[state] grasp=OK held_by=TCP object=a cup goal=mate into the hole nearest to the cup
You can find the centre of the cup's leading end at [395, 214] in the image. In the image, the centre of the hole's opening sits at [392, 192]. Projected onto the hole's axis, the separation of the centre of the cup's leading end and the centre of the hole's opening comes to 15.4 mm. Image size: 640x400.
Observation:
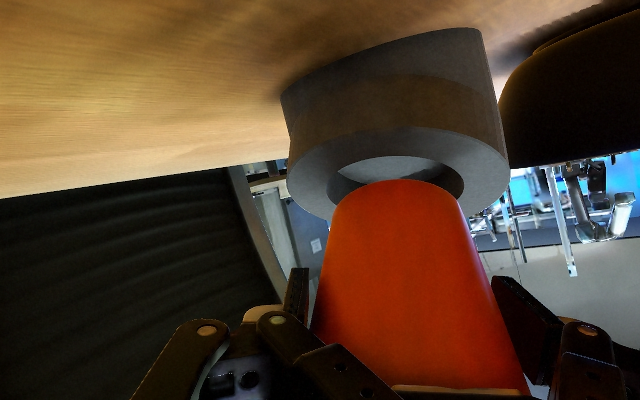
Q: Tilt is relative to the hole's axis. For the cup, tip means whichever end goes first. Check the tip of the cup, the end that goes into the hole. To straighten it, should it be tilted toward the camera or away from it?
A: Toward the camera
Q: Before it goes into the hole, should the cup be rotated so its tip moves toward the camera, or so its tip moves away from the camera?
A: It should be rotated so its tip moves toward the camera.
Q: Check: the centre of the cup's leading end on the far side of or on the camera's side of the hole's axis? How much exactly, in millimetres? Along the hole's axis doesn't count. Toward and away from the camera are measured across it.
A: Camera's side, 8 mm
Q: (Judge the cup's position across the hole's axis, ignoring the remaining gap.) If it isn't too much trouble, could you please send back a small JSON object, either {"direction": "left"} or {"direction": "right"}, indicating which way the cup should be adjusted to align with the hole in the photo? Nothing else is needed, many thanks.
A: {"direction": "left"}
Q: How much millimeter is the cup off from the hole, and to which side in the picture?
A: 1 mm to the right
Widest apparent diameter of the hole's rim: 138 px
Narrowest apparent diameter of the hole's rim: 62 px
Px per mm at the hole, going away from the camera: 0.9
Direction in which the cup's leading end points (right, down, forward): [0.05, -0.80, 0.59]
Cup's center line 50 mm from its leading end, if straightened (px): [398, 329]
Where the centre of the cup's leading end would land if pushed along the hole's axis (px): [394, 184]
